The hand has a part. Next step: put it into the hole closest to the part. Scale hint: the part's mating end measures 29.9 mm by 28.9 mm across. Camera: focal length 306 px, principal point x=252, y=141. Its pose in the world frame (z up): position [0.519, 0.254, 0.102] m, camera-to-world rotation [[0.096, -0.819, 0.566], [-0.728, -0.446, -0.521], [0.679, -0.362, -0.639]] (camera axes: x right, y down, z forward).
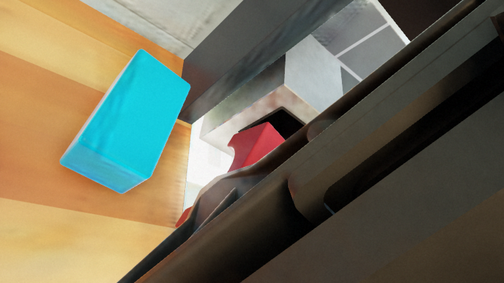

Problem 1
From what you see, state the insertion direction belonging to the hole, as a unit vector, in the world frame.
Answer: [1.00, 0.00, 0.00]

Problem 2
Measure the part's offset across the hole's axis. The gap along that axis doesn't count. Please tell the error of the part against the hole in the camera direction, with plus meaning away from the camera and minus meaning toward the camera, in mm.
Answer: -2 mm

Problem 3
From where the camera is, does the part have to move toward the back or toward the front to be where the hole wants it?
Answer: back

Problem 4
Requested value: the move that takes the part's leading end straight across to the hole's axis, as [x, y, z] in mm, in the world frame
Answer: [0.0, -6.2, 3.2]

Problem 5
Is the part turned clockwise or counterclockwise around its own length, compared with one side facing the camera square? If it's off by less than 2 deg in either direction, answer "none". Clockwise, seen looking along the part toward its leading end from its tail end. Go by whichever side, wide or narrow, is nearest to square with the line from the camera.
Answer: Clockwise

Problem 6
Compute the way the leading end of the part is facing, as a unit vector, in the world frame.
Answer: [0.94, -0.28, 0.18]

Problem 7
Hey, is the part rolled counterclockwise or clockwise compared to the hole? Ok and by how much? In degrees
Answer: Clockwise, 1 deg

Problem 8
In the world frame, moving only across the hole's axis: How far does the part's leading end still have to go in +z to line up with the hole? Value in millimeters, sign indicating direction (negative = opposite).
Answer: 3

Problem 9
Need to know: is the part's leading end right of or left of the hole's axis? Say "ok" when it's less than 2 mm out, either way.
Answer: Left
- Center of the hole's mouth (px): x=280, y=134
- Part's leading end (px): x=267, y=146
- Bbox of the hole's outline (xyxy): [241, 108, 320, 155]
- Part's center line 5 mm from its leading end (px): x=264, y=153
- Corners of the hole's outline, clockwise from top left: x=241, y=131, x=282, y=108, x=320, y=137, x=279, y=155
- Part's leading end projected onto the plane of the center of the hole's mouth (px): x=268, y=131
